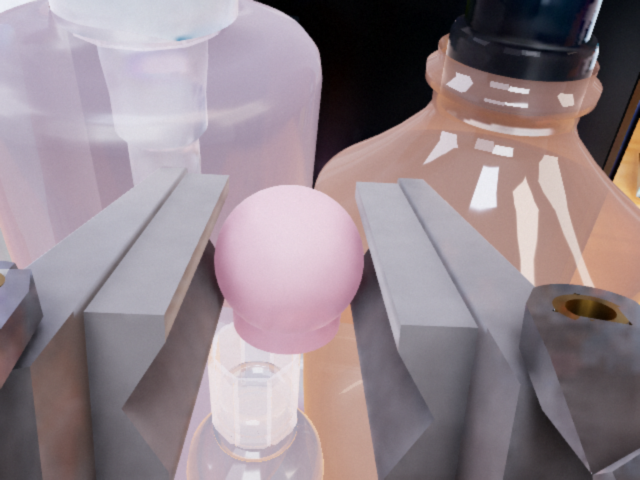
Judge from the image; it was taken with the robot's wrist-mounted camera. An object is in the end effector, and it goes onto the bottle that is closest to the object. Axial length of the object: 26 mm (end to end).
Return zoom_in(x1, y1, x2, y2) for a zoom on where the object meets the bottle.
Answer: zoom_in(100, 130, 440, 470)
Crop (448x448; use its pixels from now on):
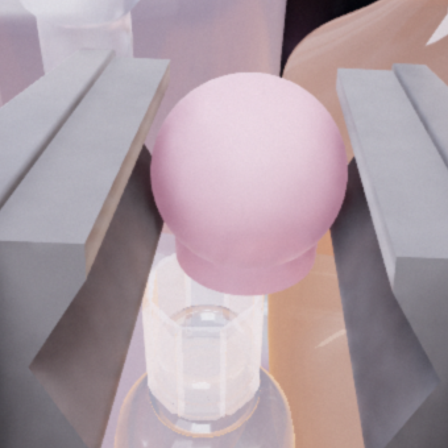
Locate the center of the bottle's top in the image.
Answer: (204, 286)
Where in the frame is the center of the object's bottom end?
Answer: (246, 250)
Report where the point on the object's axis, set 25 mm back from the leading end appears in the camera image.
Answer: (253, 87)
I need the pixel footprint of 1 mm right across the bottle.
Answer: 6.8
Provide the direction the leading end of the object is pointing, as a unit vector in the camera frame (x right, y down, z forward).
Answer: [-0.06, 0.86, 0.51]
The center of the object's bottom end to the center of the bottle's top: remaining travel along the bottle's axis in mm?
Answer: 10.7 mm
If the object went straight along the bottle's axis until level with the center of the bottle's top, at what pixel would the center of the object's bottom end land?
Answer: (244, 301)
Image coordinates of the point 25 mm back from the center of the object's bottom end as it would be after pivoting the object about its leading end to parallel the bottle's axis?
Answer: (251, 102)
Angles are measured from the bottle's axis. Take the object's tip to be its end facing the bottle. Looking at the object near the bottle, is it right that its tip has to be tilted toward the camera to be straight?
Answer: No
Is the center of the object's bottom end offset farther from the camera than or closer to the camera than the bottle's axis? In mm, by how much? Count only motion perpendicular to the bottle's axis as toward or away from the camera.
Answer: closer, 2.9 mm
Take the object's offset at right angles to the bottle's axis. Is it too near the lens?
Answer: Yes
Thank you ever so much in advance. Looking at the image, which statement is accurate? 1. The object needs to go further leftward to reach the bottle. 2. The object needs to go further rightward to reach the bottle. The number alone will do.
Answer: 1
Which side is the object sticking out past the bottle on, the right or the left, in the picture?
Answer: right
